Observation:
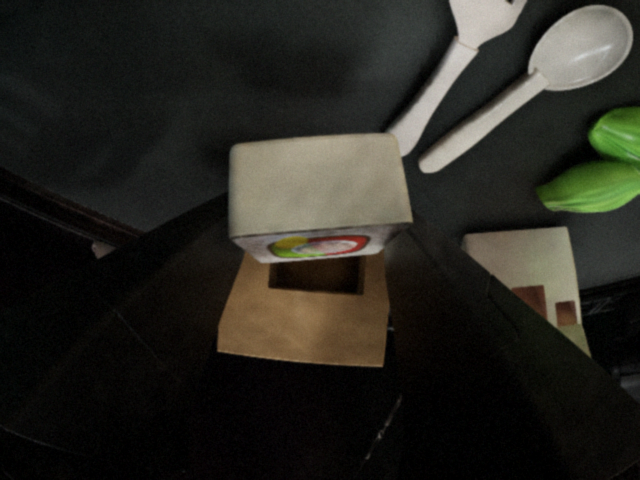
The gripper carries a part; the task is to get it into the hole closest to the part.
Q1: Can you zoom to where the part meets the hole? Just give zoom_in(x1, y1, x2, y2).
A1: zoom_in(220, 140, 400, 320)
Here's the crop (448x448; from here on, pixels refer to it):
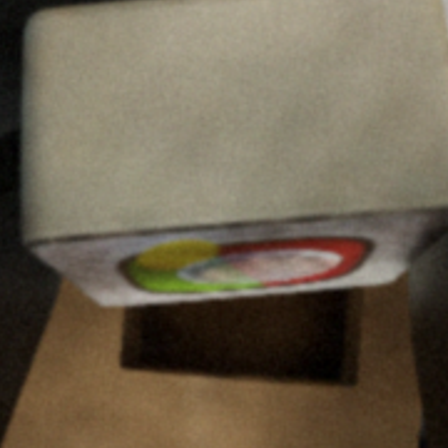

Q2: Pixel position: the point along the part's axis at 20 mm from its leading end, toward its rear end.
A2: (238, 162)

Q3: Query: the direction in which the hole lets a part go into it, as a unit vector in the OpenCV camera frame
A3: [0.00, 0.13, 0.99]

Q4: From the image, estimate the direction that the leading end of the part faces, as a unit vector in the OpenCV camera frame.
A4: [-0.01, 0.21, 0.98]

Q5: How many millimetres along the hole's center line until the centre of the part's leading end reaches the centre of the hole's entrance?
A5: Unclear from nearly end-on: probably 17 to 30 mm. A look from the side would settle it.

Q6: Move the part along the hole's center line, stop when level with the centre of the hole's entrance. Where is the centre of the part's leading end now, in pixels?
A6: (242, 242)

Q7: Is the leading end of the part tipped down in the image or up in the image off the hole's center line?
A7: down

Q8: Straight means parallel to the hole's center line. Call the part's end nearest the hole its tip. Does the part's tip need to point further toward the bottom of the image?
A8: No

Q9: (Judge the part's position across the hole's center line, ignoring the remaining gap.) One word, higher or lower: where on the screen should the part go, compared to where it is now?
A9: lower

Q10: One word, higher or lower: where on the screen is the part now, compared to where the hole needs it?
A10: higher

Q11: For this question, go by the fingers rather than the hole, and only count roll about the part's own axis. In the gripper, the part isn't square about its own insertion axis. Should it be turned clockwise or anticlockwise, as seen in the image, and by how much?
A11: clockwise, 10°

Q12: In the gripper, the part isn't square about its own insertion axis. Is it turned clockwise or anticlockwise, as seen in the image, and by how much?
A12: anticlockwise, 10°

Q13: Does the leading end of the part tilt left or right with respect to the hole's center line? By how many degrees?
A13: 0°

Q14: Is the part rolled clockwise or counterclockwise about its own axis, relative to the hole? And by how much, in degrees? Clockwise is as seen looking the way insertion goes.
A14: 9° counterclockwise
